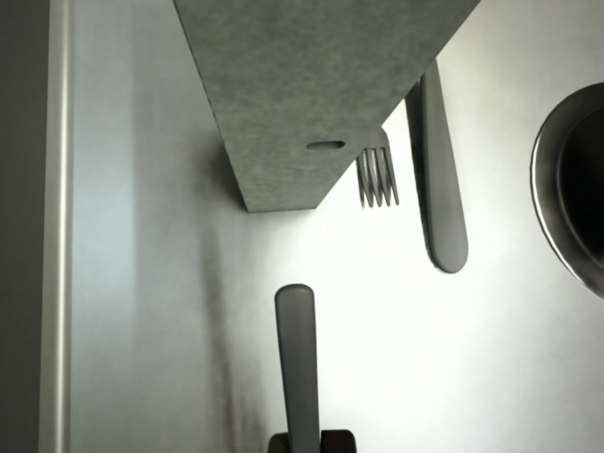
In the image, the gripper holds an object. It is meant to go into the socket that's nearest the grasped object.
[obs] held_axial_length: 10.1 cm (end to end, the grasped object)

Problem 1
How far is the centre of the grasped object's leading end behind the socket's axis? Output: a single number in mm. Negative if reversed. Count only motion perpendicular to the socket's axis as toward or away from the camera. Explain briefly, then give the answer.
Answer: Leading end at (293, 284), socket at (325, 145)
Gap along the axis ≈ 26.1 mm
Pushed straight in, it lands at (280, 142)
Its miss has a component of 8.2 px toward the viewer
Scale that way ≈ 2.13 px/mm
Offset = 8.2 / 2.13 = 3.8 mm
So: -3.8

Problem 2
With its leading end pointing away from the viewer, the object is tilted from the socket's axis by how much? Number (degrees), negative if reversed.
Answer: -17

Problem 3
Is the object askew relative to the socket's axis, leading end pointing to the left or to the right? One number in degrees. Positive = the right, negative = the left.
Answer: 3

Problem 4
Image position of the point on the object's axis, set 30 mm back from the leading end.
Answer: (303, 433)

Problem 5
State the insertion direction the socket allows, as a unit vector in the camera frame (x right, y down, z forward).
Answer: [-0.09, -0.99, 0.13]

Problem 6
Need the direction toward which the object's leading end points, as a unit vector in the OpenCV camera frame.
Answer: [-0.06, -0.98, -0.17]

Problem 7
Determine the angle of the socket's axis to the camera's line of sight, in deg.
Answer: 68°
